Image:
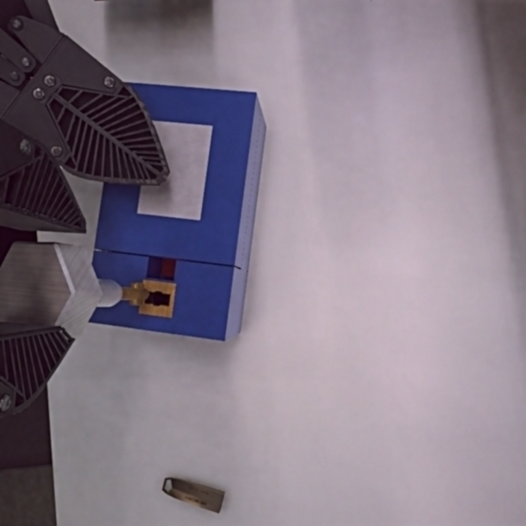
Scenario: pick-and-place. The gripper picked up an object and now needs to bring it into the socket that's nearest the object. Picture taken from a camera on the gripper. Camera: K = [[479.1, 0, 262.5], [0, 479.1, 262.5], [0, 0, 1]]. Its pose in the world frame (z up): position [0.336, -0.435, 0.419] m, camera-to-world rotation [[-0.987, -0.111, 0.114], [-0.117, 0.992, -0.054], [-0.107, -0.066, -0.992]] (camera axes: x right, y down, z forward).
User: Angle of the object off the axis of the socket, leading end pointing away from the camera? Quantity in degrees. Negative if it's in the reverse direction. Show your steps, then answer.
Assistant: Leading end at x=146, y=294
50 mm back along its center line: x=74, y=292
If it were straight, that would be at x=103, y=293
The difference has a component of 30.6 px away from the camera
At about 2.37 px/mm, that's 30.6 / 2.37 = 12.9 mm
Its tail end leans asin(12.9 / 50) = 15° that way, so its leading end points towards the camera
So: -15
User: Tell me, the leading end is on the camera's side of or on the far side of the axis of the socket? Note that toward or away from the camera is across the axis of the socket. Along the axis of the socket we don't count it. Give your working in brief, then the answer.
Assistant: Leading end at x=146, y=294, socket at x=157, y=298
Gap along the axis ≈ 7.1 mm
Pushed straight in, it lands at x=151, y=294
Its miss has a component of 5.4 px away from the camera
Scale that way ≈ 1.87 px/mm
Offset = 5.4 / 1.87 = 2.9 mm
So: Far side
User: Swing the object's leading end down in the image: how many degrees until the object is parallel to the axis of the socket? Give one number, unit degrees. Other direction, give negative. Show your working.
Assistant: Leading end at x=146, y=294
50 mm back along its center line: x=74, y=292
If it were straight, that would be at x=103, y=293
The difference has a component of 2.0 px up in the image
At about 2.49 px/mm, that's 2.0 / 2.49 = 0.8 mm
Its tail end leans asin(0.8 / 50) = 1° that way, so its leading end points down in the image
So: -1
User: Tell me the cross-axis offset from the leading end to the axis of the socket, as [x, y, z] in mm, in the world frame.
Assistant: [-3.2, 1.9, 0.0]
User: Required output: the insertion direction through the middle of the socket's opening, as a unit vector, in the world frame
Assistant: [0.00, 0.00, -1.00]
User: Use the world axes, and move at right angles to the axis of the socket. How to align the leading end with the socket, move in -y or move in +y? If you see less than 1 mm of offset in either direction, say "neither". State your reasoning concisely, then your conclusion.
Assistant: Move down in the image ≈ 2.3 mm, along [-0.13, 0.99, 0.00]
Move away from the camera ≈ -2.9 mm, along [0.99, 0.13, 0.00]
y: 2.3 × 0.99 + -2.9 × 0.13 = 1.9 mm
So: +y
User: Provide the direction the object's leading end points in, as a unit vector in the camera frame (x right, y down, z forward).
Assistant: [0.36, 0.08, 0.93]
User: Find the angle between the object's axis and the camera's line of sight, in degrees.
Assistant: 35
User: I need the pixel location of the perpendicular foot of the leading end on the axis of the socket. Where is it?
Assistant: x=152, y=298
